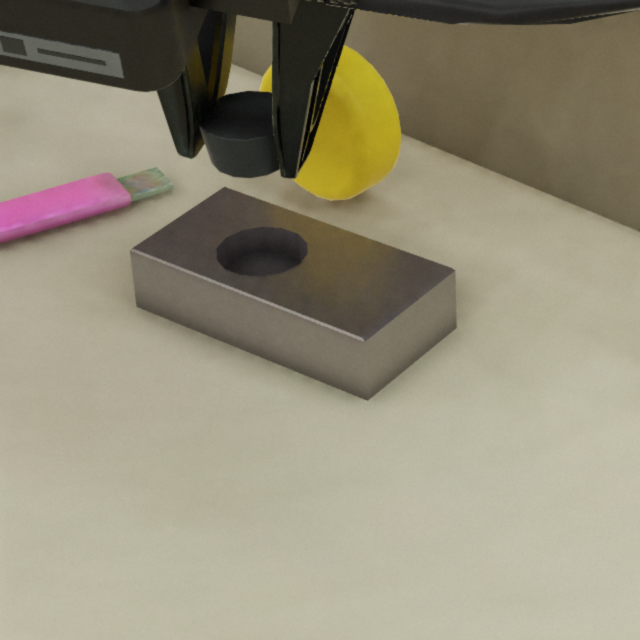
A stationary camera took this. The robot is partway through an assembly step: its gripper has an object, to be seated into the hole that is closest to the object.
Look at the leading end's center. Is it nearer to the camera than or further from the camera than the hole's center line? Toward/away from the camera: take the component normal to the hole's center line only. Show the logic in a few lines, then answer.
Leading end at [251, 159], hole at [261, 251]
Gap along the axis ≈ 22.2 mm
Pushed straight in, it lands at [258, 241]
Its miss has a component of 10.5 px further from the camera
Scale that way ≈ 2.23 px/mm
Offset = 10.5 / 2.23 = 4.7 mm
Final answer: Further
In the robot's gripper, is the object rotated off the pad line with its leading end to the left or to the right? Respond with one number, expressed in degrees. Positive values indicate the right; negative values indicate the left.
6
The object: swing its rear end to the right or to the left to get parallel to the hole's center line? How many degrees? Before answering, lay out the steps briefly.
Leading end at [251, 159]
10 mm back along its center line: [247, 121]
If it were straight, that would be at [248, 121]
The difference has a component of 0.4 px to the left
At about 4.37 px/mm, that's 0.4 / 4.37 = 0.1 mm
Its rear end leans asin(0.1 / 10) = 1° that way, so its leading end points to the right
Final answer: Right, 1 degree
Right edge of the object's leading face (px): [292, 155]
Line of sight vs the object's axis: 59 degrees
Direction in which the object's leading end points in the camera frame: [0.06, 0.82, 0.57]
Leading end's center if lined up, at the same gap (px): [255, 169]
